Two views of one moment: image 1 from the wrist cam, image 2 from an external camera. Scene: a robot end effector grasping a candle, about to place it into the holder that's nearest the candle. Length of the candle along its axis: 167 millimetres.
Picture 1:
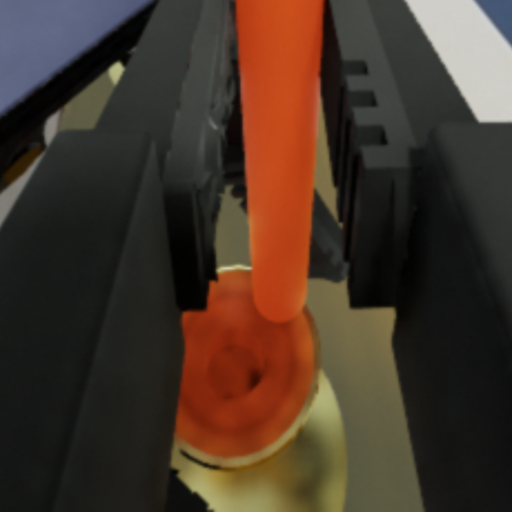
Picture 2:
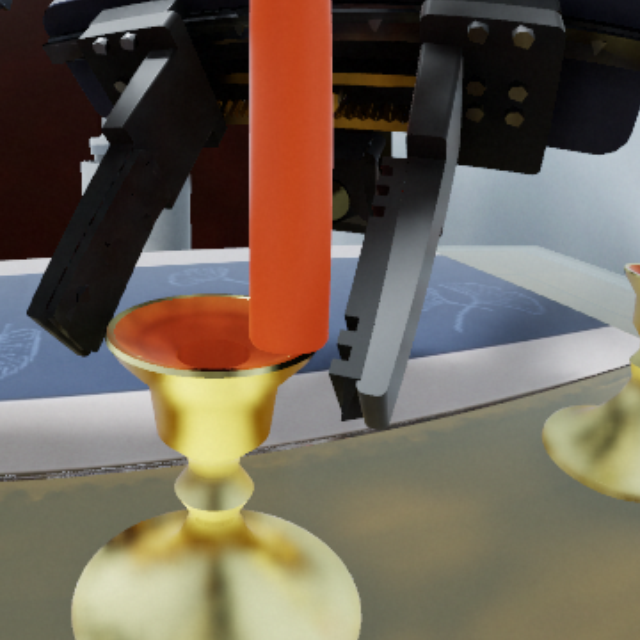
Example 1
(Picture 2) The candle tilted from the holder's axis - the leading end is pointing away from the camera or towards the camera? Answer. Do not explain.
towards

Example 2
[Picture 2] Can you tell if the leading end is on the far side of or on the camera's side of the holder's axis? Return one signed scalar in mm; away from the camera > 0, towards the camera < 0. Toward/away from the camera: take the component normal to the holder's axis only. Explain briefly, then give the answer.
Picture 2: leading end at (288, 342), holder at (213, 325)
Picture 1: leading end at (279, 294), holder at (235, 352)
Let g be the gap along the axis, d the offset away from picture 2's camera, and s the offset to the right in picture 2
s ≈ 11.6 mm
In picture 2 it looks -2.6 mm out along the axis: 0.94 g + 0.35 d - 0.03 s = -2.6
In picture 1 it looks 8.7 mm across the axis (right is positive): -1.0 d + 0.08 s = 8.7
Solving: g = 0.5 mm, d = -7.8 mm
Final answer: -7.8

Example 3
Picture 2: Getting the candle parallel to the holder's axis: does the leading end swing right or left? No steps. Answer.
left

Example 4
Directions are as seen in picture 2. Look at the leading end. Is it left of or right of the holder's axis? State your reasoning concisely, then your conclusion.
Leading end at (288, 342), holder at (213, 325)
Gap along the axis ≈ 0.5 mm
Pushed straight in, it lands at (288, 346)
Its miss has a component of 75.4 px right
Scale that way ≈ 6.5 px/mm
Offset = 75.4 / 6.5 = 11.6 mm
Final answer: right
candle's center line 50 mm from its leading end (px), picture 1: (280, 160)
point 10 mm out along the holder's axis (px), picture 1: (237, 331)
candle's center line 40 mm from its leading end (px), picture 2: (290, 63)
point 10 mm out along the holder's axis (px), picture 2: (214, 264)
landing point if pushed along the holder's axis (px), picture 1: (279, 295)
